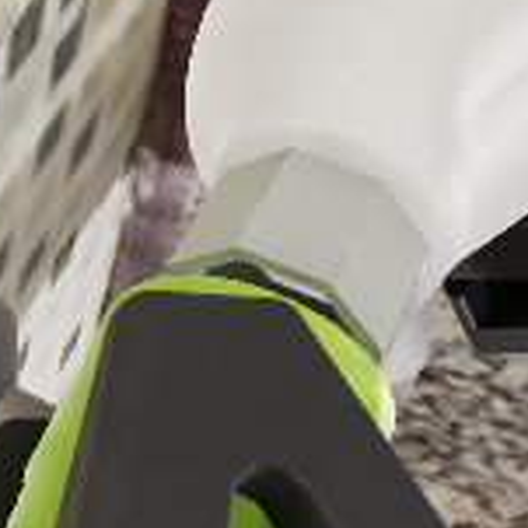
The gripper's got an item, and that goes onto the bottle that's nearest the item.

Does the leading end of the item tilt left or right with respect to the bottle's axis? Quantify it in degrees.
left, 3 deg
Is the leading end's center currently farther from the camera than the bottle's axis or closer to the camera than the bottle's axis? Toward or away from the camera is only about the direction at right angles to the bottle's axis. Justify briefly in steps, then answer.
Leading end at (247, 373), bottle at (266, 336)
Gap along the axis ≈ 3.1 mm
Pushed straight on, it lands at (261, 347)
Its miss has a component of 11.4 px farther from the camera
Scale that way ≈ 6.82 px/mm
Offset = 11.4 / 6.82 = 1.7 mm
So: farther
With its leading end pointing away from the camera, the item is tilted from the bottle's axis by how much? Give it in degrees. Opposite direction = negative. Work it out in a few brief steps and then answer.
Leading end at (247, 373)
10 mm back along its center line: (206, 467)
If it were straight, that would be at (201, 462)
The difference has a component of 2.0 px farther from the camera
At about 6.29 px/mm, that's 2.0 / 6.29 = 0.3 mm
Its rear end leans asin(0.3 / 10) = 2° that way, so its leading end points closer to the camera
So: -2
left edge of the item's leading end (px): (108, 309)
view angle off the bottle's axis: 54 deg
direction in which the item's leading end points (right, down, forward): [0.39, -0.74, 0.56]
